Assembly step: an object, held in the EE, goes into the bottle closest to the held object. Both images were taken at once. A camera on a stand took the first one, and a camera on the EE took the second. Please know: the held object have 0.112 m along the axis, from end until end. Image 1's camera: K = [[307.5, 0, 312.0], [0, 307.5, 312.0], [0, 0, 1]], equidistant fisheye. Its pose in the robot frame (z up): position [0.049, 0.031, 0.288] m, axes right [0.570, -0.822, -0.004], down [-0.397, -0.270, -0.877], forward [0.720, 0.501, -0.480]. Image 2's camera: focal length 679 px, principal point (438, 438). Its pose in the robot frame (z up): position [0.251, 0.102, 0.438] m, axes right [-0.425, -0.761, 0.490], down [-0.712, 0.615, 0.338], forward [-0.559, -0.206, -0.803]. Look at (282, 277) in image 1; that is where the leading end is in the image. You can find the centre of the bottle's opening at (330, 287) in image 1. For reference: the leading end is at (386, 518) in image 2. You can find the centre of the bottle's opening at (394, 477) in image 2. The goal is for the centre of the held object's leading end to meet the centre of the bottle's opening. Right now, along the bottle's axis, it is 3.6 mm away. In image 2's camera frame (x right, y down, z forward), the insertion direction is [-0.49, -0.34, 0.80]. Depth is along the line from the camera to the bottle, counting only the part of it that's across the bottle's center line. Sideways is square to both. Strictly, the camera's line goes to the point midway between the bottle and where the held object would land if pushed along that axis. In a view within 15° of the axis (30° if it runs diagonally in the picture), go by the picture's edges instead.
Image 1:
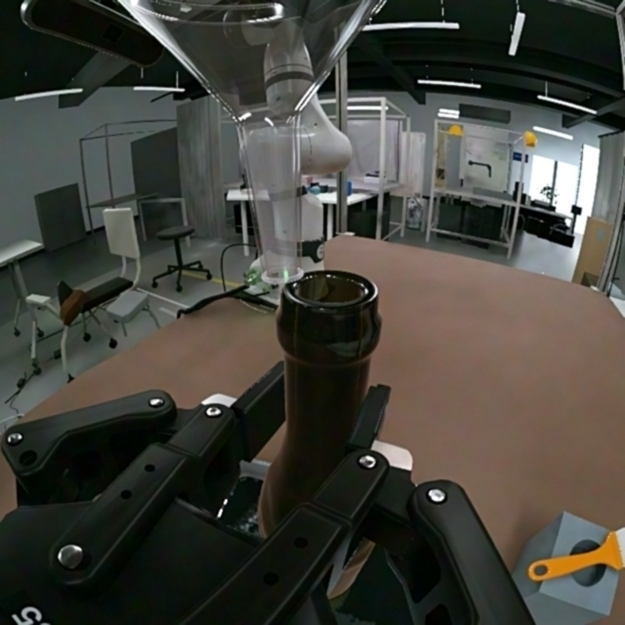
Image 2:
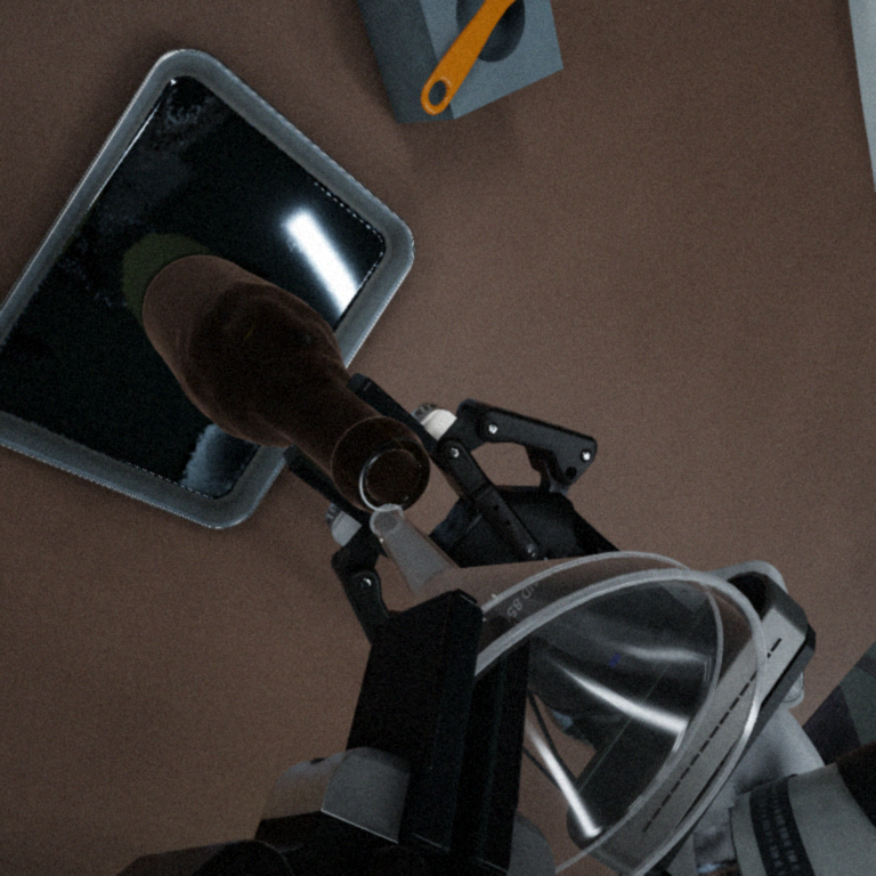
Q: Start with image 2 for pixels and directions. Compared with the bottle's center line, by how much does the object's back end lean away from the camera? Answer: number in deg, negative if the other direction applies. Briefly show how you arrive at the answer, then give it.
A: Leading end at (386, 518)
50 mm back along its center line: (452, 606)
If it were straight, that would be at (463, 597)
The difference has a component of 1.8 px closer to the camera
At about 2.53 px/mm, that's 1.8 / 2.53 = 0.7 mm
Its back end leans asin(0.7 / 50) = 1° that way, so its leading end points farther from the camera
=> -1

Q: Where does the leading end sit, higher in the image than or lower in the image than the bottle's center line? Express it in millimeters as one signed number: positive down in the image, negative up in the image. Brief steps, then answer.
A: Leading end at (386, 518), bottle at (394, 477)
Gap along the axis ≈ 3.6 mm
Pushed straight in, it lands at (381, 514)
Its miss has a component of 35.5 px down in the image
Scale that way ≈ 2.97 px/mm
Offset = 35.5 / 2.97 = 12.0 mm
=> +12.0

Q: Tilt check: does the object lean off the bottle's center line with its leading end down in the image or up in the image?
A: Up
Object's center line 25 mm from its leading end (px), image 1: (274, 189)
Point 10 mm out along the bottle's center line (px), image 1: (330, 254)
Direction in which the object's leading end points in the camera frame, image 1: [0.07, 0.90, 0.44]
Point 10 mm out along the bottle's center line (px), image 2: (408, 489)
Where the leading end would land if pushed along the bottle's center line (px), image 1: (283, 288)

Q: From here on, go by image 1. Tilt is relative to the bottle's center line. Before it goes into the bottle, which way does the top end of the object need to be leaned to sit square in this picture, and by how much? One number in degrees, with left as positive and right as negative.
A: -4°

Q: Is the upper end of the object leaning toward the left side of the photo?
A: Yes

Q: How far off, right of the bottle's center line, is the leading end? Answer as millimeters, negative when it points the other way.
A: -13.7

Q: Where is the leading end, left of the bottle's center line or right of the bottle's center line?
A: Left
